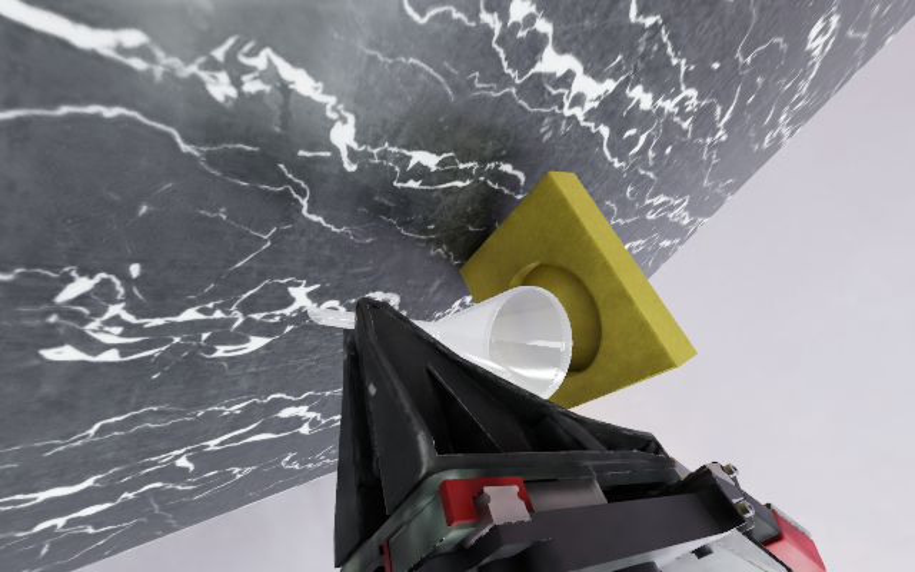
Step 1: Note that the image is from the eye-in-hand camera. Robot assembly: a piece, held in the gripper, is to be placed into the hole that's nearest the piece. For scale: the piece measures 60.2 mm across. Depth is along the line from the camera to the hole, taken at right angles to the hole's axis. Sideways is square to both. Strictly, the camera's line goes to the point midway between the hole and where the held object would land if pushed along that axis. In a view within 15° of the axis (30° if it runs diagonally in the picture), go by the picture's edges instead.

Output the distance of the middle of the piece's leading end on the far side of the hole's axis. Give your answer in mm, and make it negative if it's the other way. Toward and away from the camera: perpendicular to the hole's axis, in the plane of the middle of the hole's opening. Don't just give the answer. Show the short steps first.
Leading end at (524,344), hole at (546,320)
Gap along the axis ≈ 11.4 mm
Pushed straight in, it lands at (538,339)
Its miss has a component of 14.0 px to the far side
Scale that way ≈ 1.45 px/mm
Offset = 14.0 / 1.45 = 9.7 mm
Final answer: +9.7
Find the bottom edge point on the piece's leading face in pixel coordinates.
(532,405)
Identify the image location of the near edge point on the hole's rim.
(596,302)
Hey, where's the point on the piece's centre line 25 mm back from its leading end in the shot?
(487,339)
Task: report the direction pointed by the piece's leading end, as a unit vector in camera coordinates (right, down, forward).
[0.82, 0.18, 0.54]
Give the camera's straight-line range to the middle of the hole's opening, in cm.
19.9 cm
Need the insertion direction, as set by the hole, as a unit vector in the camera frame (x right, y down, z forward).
[0.77, -0.14, 0.62]
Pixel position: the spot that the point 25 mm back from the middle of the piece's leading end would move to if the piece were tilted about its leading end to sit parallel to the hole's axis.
(490,356)
